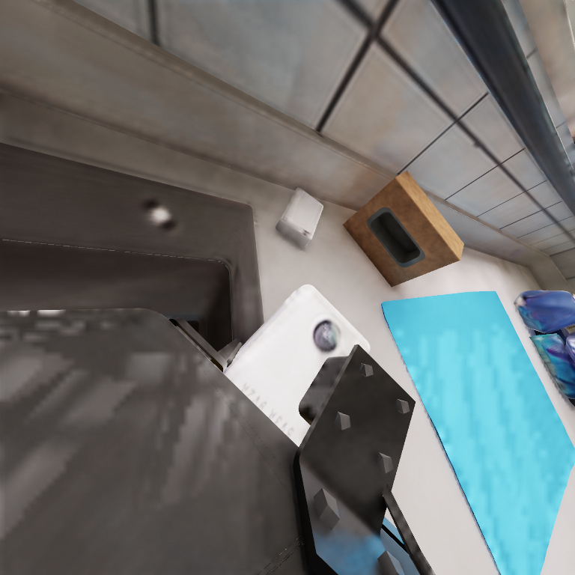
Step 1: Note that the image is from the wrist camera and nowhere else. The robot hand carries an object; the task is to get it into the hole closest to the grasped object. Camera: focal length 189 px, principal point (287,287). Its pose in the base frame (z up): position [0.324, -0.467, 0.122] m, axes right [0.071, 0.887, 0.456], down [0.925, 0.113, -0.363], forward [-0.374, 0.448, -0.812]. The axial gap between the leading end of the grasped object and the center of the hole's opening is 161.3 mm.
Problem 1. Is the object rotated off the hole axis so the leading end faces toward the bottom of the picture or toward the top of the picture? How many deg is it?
16.0 degrees up
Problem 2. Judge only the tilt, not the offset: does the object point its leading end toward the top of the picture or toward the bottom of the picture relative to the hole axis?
up
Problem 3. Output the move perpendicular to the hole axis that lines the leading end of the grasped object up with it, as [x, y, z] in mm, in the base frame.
[-1.7, -1.5, -0.8]
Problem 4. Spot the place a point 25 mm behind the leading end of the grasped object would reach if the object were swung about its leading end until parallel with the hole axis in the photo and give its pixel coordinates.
(317,335)
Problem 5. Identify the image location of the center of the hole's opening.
(394,238)
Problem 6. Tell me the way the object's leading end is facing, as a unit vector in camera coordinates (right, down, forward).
[0.66, -0.67, 0.35]
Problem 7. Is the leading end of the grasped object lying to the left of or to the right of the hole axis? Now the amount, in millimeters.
2.3 mm right
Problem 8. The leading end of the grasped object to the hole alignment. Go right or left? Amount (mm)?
2.3 mm left
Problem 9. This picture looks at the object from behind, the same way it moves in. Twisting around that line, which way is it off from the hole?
Counterclockwise.
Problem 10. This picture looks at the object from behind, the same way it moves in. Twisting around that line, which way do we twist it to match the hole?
Clockwise.
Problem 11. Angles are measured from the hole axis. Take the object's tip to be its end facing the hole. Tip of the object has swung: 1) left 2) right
2
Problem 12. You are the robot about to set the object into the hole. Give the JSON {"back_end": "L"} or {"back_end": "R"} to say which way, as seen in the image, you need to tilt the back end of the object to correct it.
{"back_end": "R"}
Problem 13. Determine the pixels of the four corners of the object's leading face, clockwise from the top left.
(301,288), (311,282), (372,343), (354,342)
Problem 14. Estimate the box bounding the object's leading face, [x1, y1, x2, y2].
[301, 282, 372, 343]
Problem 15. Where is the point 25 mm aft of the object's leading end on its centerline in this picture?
(315,338)
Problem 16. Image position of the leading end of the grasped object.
(334,314)
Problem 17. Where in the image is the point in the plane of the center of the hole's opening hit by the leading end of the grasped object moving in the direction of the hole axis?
(396,239)
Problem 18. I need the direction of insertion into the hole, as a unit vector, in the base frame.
[-0.64, 0.76, 0.00]
